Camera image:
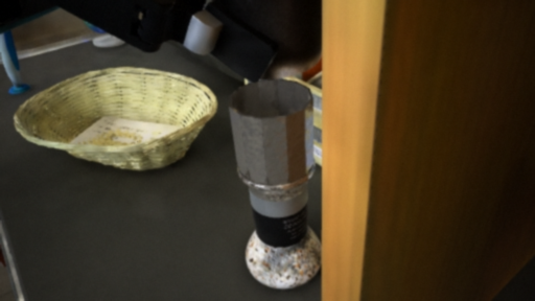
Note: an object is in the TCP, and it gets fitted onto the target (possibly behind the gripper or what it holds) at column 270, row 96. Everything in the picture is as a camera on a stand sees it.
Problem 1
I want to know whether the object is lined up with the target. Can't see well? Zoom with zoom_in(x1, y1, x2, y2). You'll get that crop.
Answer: zoom_in(140, 0, 350, 210)
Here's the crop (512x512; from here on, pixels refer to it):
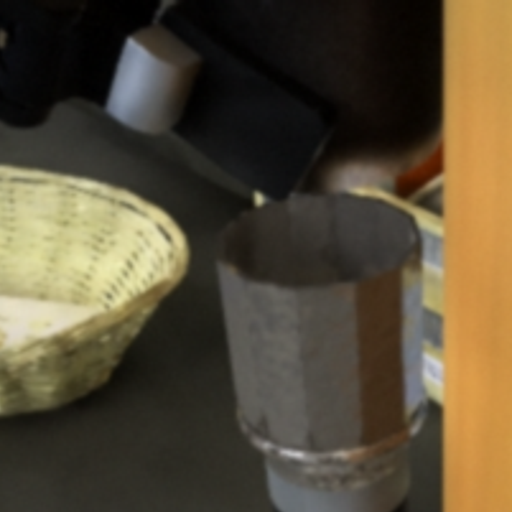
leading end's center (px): x=329, y=145
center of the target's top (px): x=317, y=236
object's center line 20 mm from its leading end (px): x=321, y=58
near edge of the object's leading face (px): x=333, y=194
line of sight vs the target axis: 63 degrees
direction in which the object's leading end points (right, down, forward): [0.10, 0.81, 0.58]
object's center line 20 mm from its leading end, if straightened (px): x=323, y=57
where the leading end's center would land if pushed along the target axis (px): x=334, y=236
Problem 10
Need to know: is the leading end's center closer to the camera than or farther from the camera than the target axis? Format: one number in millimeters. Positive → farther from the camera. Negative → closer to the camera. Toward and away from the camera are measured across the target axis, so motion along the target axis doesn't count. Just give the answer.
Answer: -1
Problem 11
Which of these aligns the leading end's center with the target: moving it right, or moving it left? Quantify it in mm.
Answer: 4 mm left
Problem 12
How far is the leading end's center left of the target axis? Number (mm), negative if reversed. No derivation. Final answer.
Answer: -4
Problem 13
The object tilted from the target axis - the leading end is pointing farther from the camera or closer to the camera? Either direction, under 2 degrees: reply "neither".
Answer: neither
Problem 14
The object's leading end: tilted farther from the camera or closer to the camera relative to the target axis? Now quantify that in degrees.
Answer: 1 degree farther
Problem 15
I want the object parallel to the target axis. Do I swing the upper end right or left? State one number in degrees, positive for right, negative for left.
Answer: 1
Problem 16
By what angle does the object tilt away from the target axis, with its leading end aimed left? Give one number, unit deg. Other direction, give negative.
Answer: -1
